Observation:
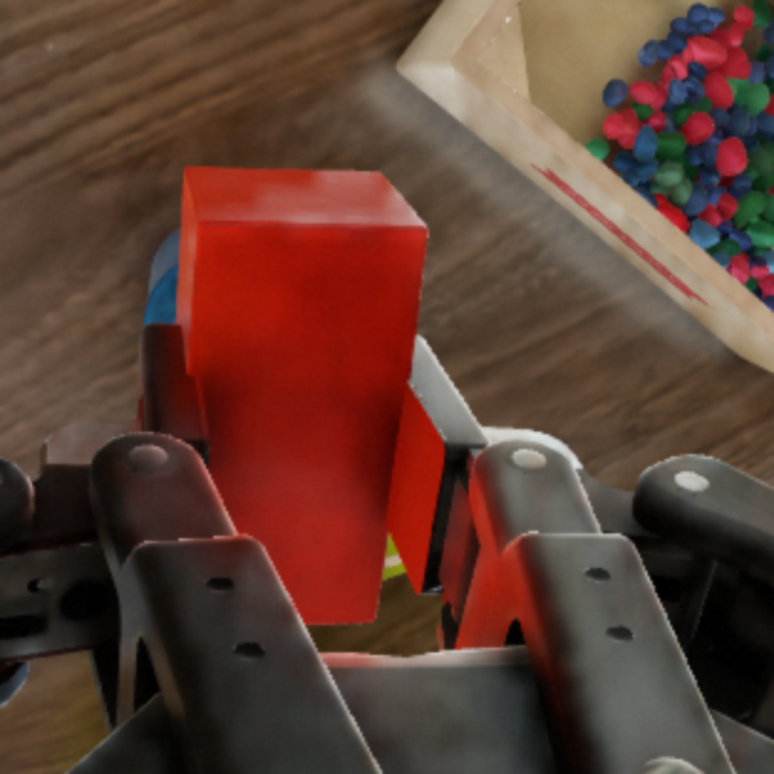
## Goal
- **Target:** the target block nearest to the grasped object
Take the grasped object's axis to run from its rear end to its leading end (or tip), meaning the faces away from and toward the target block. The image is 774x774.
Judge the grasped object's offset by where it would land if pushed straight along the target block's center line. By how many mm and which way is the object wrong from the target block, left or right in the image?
6.6 mm right
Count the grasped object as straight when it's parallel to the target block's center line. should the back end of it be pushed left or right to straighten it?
left
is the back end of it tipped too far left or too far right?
right
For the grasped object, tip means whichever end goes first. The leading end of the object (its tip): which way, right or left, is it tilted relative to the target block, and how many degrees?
Left, 4°
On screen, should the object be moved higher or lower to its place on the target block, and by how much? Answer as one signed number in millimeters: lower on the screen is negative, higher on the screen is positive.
-8.4 mm
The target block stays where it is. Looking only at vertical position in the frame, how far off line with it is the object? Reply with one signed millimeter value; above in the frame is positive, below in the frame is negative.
+8.4 mm
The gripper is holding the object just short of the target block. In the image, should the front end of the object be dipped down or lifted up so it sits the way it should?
down
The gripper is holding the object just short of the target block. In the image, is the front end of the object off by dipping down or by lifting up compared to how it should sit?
up
